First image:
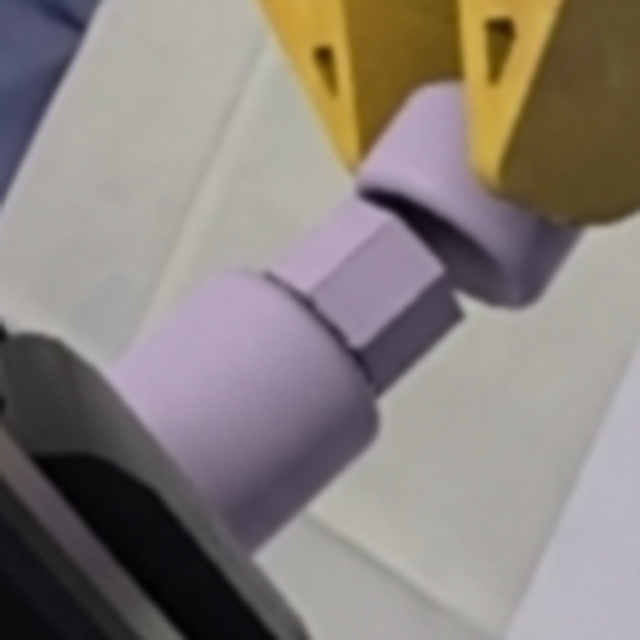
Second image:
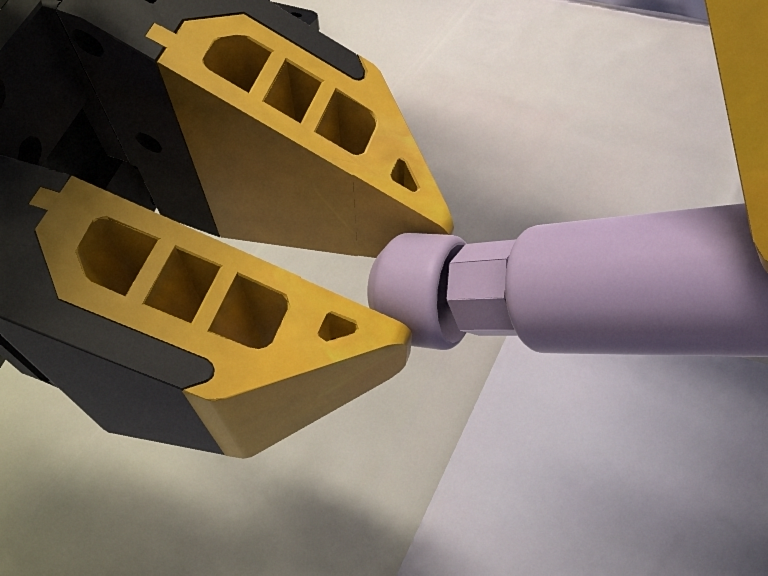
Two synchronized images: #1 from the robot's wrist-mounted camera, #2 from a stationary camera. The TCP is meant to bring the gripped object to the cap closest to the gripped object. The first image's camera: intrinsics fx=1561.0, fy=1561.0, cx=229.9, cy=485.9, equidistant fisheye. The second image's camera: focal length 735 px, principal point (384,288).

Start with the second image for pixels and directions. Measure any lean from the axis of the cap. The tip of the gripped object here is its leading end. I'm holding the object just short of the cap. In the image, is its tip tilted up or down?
Down
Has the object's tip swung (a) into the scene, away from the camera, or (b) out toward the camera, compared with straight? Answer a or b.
a
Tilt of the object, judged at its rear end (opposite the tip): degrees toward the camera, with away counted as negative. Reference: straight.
11°
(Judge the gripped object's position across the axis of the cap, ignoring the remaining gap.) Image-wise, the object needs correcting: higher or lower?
Lower
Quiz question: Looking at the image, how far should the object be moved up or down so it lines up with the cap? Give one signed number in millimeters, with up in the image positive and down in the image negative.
-0.9 mm
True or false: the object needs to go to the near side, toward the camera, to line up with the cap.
False
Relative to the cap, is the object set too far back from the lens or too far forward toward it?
Too far forward toward the lens, 2.0 mm.
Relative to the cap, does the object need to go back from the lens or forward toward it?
Back from the lens, 2.0 mm.
